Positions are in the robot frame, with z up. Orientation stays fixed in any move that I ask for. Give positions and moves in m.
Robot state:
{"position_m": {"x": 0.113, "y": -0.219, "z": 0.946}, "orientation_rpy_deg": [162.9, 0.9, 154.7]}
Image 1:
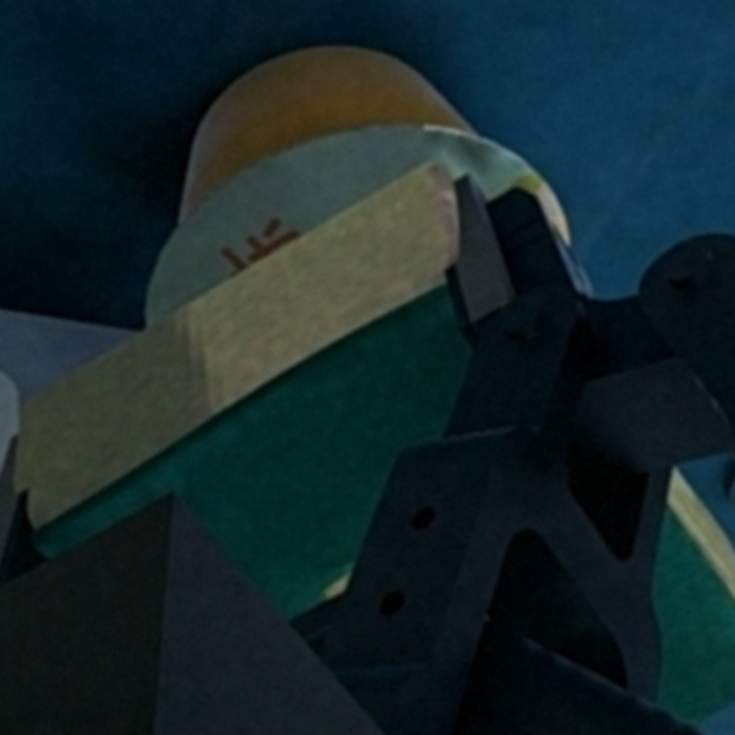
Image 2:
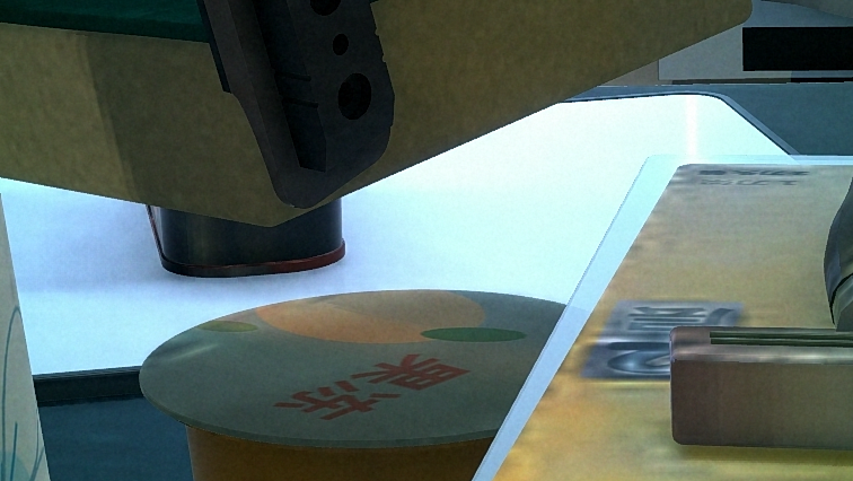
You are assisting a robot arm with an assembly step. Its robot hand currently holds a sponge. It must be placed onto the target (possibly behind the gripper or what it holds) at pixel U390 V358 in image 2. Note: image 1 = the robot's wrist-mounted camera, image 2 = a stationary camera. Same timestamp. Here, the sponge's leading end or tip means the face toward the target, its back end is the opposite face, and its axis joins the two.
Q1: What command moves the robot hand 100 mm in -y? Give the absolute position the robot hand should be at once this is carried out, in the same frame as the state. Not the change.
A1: {"x": 0.113, "y": -0.319, "z": 0.946}
